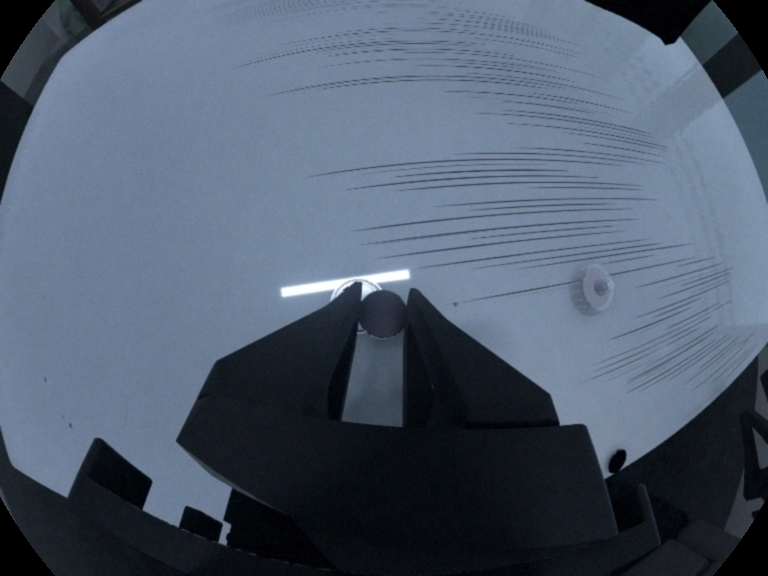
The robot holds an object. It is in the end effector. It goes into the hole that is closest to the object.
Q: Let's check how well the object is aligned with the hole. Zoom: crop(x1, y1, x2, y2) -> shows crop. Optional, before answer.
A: crop(270, 250, 430, 410)
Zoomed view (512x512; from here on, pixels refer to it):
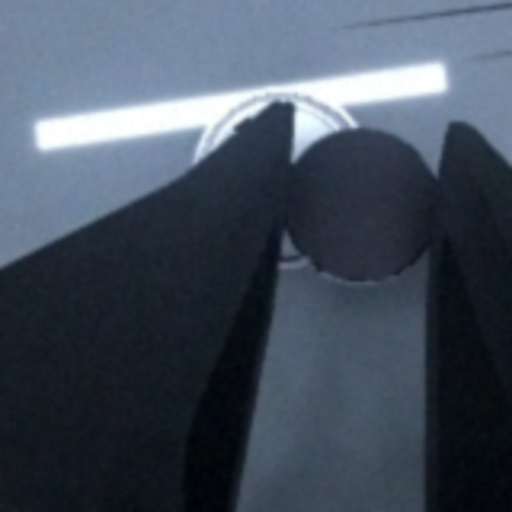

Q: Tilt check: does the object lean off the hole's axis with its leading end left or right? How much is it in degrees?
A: Unclear from this view: probably between 32° left and 4° right. I'd look again from closer, or from another side.

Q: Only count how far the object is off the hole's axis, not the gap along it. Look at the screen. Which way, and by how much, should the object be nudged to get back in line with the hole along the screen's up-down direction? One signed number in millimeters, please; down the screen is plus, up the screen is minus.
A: -6.1 mm

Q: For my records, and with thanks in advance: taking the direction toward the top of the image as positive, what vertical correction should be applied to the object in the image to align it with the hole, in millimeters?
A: +6.1 mm

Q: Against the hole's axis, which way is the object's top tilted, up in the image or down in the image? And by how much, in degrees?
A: Unclear from this view: probably between 27° up and 9° down. I'd look again from closer, or from another side.

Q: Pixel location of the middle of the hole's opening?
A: (280, 174)

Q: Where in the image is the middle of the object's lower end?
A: (360, 207)

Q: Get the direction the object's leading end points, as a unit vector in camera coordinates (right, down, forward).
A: [-0.06, 0.29, 0.96]

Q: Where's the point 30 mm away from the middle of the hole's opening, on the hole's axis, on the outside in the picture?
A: (268, 157)

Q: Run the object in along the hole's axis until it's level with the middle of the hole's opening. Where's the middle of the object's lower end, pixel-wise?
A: (355, 213)

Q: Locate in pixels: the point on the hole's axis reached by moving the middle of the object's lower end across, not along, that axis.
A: (270, 160)
